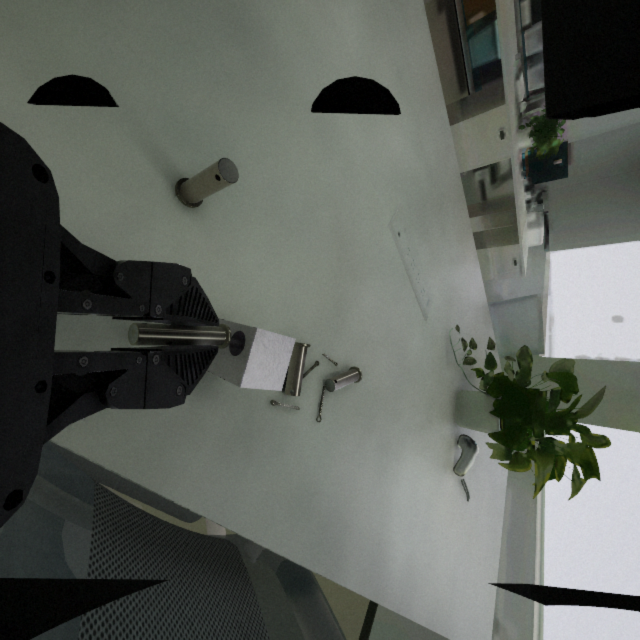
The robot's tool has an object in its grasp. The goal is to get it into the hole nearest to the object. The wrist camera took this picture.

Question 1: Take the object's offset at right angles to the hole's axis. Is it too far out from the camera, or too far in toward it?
Too far out from the camera, 4 mm.

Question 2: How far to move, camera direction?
4 mm toward the camera.

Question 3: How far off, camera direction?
4 mm too far from the camera.

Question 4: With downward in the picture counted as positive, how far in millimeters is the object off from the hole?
-3 mm

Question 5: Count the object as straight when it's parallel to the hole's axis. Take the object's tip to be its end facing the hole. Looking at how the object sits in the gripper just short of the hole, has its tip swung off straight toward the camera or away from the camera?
Its tip has swung 6° away from the camera.

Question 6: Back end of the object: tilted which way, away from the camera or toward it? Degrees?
Toward the camera, 6°

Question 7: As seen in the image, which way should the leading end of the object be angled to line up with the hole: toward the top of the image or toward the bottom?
bottom

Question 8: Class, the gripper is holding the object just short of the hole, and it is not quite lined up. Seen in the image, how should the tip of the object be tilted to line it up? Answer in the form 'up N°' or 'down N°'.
down 10°
